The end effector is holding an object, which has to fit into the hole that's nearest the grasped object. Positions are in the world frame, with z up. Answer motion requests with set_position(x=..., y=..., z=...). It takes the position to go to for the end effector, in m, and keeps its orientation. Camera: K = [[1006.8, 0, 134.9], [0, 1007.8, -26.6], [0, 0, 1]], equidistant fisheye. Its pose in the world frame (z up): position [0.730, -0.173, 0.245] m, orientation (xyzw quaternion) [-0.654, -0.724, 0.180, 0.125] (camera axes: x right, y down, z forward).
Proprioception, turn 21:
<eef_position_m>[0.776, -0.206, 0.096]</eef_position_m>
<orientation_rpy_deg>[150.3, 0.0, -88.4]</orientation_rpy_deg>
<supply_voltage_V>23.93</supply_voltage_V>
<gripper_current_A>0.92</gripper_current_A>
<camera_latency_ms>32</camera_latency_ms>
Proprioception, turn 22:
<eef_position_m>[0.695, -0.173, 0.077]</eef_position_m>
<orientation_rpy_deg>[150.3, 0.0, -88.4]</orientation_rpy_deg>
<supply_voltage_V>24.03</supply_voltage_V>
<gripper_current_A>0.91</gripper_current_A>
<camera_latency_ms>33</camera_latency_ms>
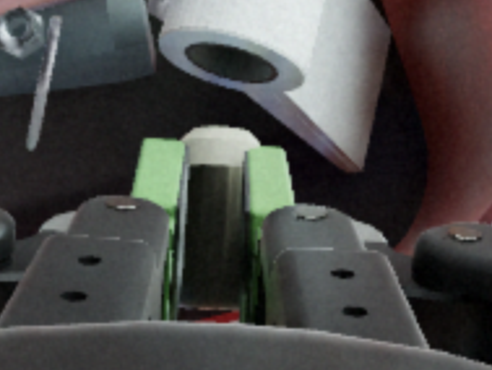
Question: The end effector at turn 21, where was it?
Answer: [0.776, -0.206, 0.096]
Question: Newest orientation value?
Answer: [150.3, 0.0, -88.4]
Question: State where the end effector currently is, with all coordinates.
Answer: [0.695, -0.173, 0.077]
